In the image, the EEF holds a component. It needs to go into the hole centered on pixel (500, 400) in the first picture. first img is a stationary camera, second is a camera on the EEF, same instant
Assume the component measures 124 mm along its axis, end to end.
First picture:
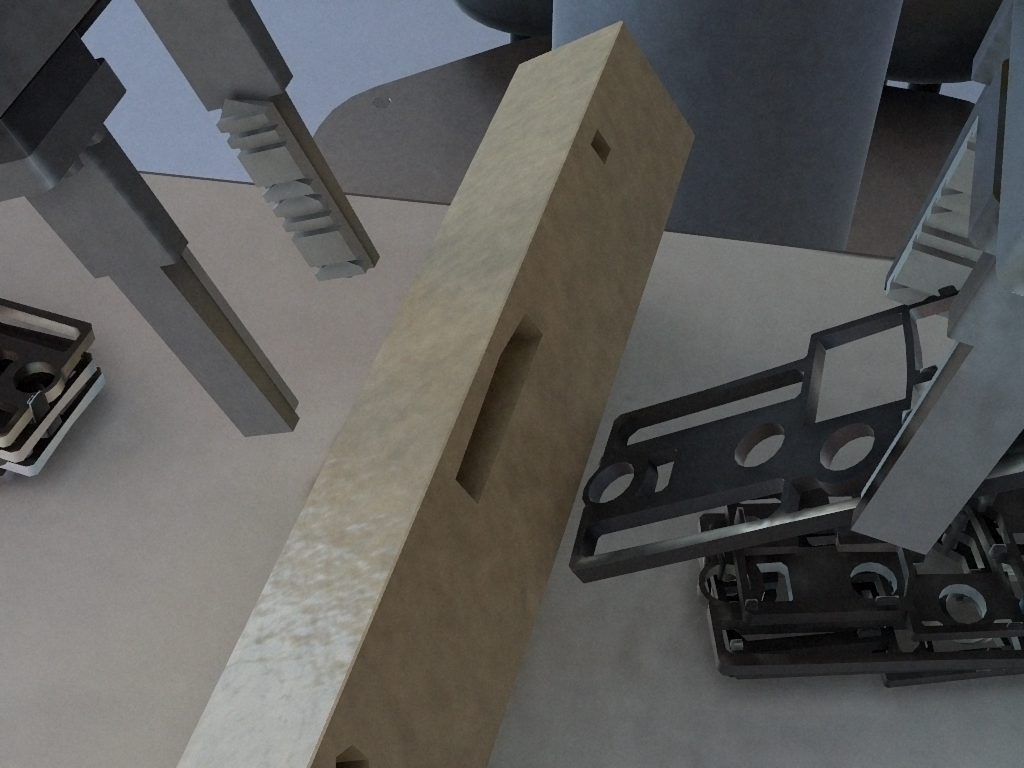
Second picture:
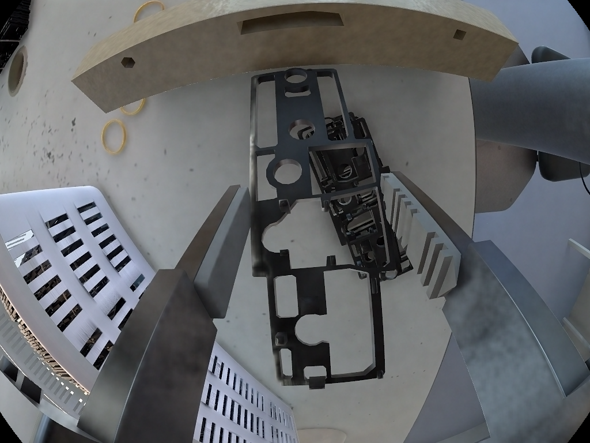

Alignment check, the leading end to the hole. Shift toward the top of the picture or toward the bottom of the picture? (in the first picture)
Up

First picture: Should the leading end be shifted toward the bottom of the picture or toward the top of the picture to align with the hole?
Up

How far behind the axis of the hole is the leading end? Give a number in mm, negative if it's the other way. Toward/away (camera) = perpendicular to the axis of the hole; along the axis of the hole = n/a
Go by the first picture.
16.4

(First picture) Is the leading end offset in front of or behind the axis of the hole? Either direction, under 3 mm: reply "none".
Behind

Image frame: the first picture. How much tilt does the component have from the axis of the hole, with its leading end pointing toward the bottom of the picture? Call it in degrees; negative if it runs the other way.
2

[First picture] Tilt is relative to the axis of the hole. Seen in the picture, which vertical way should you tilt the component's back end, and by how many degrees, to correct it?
Down, 2°

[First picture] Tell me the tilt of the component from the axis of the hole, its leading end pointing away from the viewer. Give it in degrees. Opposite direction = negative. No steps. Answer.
0

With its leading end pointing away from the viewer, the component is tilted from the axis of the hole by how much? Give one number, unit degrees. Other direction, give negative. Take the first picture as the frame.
0
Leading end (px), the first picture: (587, 498)
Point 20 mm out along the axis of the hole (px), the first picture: (592, 375)
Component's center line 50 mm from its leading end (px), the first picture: (831, 434)
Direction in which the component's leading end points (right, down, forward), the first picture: [-0.78, 0.26, 0.57]
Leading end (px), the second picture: (293, 70)
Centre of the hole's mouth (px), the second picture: (291, 20)
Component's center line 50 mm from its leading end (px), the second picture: (303, 160)
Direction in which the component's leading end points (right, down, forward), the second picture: [-0.08, -0.96, 0.27]
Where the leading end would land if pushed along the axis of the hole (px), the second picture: (293, 67)
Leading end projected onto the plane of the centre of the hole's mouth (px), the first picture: (576, 501)

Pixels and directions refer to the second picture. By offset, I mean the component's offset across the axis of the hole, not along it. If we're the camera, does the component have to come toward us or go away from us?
toward us

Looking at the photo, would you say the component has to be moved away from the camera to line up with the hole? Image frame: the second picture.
No
